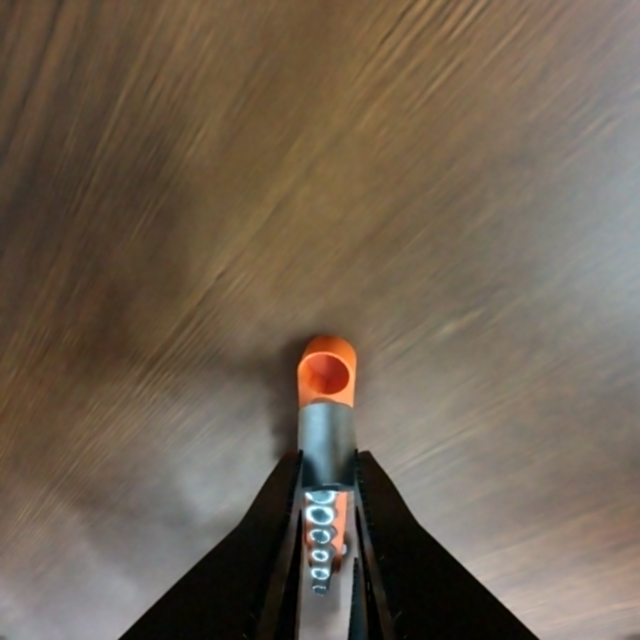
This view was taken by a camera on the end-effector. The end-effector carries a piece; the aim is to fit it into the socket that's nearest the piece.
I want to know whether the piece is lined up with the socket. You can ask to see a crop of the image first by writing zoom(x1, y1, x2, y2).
zoom(180, 300, 420, 540)
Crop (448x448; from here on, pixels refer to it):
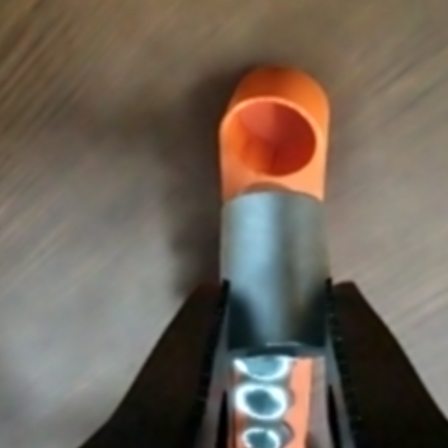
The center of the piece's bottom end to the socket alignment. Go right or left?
left
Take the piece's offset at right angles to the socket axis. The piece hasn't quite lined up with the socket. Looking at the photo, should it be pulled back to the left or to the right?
It should be pulled back to the left.
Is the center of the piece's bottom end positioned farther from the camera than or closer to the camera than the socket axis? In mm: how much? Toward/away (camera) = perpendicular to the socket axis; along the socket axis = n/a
1.2 mm closer
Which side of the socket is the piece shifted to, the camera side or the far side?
The camera side, 1.2 mm.
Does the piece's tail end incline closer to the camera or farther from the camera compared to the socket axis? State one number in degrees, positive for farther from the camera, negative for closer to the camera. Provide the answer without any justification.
29
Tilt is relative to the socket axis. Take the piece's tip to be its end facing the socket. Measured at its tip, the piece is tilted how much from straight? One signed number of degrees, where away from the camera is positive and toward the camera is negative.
-29°
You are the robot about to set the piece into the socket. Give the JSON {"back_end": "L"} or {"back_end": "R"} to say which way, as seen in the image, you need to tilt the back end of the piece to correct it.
{"back_end": "L"}
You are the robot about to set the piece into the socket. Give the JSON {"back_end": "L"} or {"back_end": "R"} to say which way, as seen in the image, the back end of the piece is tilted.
{"back_end": "R"}
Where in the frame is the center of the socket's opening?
(270, 139)
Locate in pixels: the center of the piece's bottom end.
(273, 206)
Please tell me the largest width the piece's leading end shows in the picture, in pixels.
104
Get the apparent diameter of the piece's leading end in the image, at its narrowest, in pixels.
35
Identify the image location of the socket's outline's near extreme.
(280, 102)
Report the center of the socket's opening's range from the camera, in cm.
12.1 cm
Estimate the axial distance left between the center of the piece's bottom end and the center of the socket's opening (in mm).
17.7
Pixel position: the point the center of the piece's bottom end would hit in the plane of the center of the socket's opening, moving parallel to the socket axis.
(290, 139)
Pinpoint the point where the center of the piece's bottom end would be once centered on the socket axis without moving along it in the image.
(251, 206)
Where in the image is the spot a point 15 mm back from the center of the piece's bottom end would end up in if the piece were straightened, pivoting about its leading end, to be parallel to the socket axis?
(255, 281)
